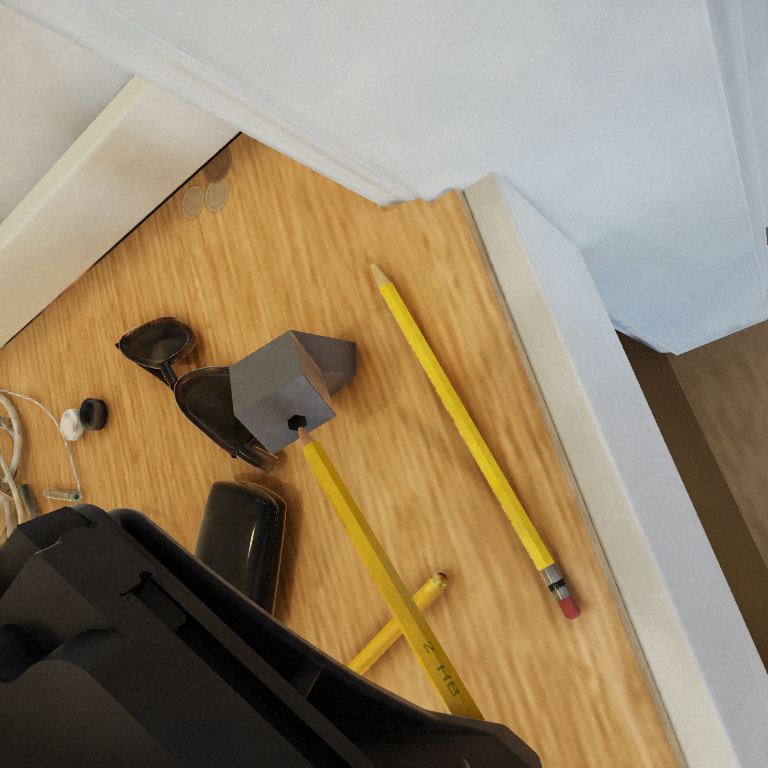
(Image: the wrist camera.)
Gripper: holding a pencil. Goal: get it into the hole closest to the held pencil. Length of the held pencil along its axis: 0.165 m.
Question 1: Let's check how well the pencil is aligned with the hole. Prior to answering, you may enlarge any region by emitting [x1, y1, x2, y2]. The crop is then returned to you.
[250, 380, 350, 480]
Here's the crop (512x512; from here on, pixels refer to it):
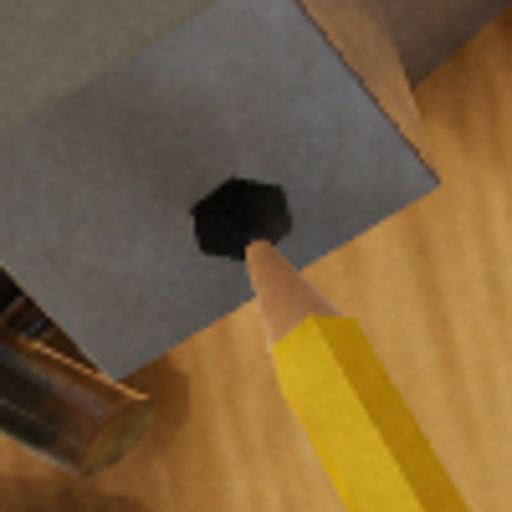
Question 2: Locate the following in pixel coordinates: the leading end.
[250, 236]
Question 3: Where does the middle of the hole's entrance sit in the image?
[242, 219]
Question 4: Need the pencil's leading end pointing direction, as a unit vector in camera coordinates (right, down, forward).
[-0.44, -0.54, 0.71]
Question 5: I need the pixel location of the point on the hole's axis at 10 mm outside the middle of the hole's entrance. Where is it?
[261, 298]
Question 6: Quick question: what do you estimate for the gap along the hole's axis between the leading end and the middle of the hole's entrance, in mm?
2.2 mm
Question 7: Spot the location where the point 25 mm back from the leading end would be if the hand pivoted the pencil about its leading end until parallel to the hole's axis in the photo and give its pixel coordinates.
[302, 445]
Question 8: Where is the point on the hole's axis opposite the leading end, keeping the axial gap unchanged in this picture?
[246, 236]
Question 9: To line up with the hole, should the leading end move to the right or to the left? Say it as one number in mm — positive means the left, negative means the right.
0.3
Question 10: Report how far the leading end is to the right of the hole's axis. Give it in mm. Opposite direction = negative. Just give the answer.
0.3
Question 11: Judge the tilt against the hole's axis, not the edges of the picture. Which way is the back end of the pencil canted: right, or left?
It's canted right.
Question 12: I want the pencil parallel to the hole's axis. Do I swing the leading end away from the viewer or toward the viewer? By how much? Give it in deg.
Away, 4°
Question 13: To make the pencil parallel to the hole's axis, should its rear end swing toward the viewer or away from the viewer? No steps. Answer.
Toward
